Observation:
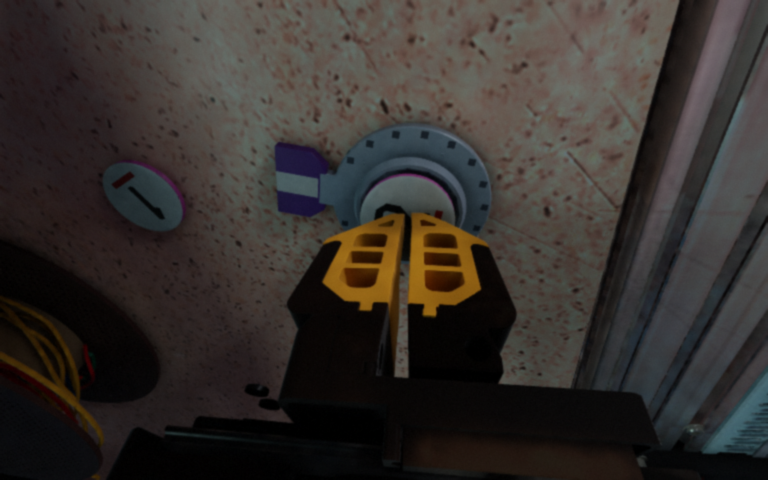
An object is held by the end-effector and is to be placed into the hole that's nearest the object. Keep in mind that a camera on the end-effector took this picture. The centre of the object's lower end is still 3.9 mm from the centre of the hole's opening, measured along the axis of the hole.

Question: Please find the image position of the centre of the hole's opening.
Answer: (408, 214)
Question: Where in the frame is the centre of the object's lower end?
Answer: (407, 218)
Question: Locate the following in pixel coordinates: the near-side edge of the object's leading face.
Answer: (412, 173)
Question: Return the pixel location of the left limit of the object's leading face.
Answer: (361, 212)
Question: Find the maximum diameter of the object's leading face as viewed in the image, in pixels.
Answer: 93 px
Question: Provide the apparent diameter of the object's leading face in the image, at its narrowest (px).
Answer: 83 px
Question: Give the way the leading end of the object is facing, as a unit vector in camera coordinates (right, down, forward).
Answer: [0.11, -0.50, 0.86]
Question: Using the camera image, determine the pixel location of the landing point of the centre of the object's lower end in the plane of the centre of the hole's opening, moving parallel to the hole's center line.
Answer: (407, 213)
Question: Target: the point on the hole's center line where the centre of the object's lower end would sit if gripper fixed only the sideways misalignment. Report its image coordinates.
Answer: (407, 219)
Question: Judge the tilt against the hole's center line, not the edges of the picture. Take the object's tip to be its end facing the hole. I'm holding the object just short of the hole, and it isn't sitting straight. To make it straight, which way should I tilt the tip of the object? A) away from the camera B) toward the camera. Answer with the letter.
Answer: B
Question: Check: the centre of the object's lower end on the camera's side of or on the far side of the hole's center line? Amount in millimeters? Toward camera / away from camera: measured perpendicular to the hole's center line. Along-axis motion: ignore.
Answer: Camera's side, 0.5 mm
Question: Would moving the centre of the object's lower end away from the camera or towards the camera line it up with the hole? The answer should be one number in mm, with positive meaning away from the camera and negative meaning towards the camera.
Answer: +0.5
